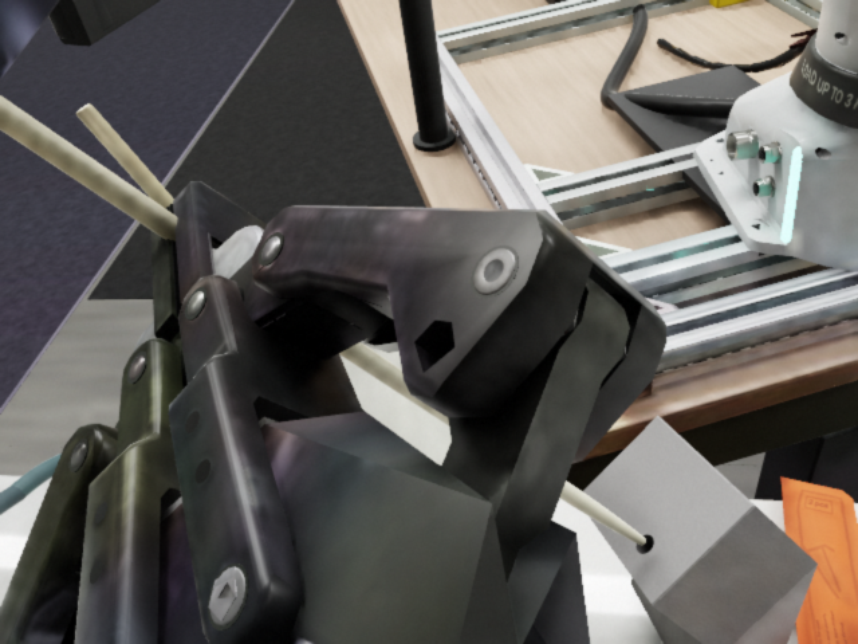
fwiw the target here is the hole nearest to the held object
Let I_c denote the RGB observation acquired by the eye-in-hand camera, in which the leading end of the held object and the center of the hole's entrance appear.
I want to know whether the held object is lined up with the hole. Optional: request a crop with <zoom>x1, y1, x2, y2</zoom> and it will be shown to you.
<zoom>560, 460, 700, 600</zoom>
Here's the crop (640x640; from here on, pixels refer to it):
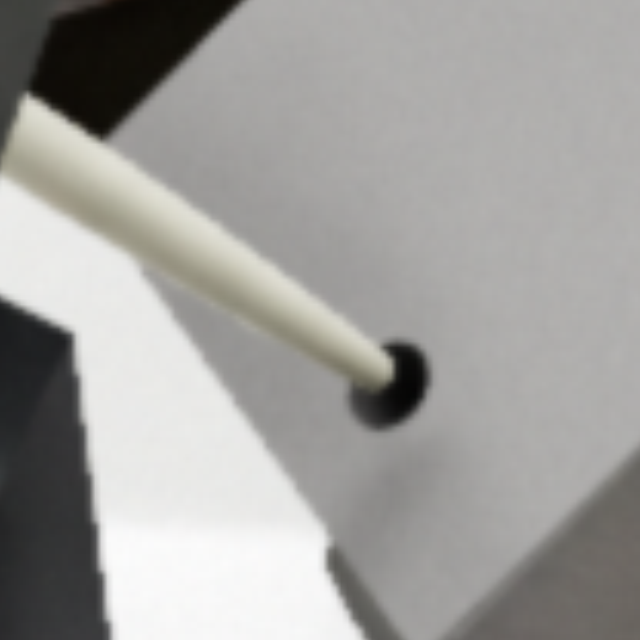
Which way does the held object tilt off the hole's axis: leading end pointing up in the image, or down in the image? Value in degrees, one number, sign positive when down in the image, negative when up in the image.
-3
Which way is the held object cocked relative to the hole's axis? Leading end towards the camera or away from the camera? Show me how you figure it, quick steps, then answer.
If it were straight, the held object would be seen about 45° from end-on
It's seen about 39° from end-on
Its tail end leans 45 - 39 = 6° towards the camera, so its leading end points away from the camera
Final answer: Away
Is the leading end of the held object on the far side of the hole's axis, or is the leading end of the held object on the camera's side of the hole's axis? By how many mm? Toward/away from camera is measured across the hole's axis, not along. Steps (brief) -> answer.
Leading end at (379, 374), hole at (388, 385)
Gap along the axis ≈ 5.1 mm
Pushed straight in, it lands at (424, 410)
Its miss has a component of 43.8 px towards the camera
Scale that way ≈ 11.31 px/mm
Offset = 43.8 / 11.31 = 3.9 mm
Final answer: Camera's side, 3.9 mm
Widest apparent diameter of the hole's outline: 97 px
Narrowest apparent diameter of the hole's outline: 73 px
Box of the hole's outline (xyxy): [347, 341, 429, 430]
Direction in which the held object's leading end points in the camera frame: [0.70, 0.52, 0.49]
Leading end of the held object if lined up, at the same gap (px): (344, 349)
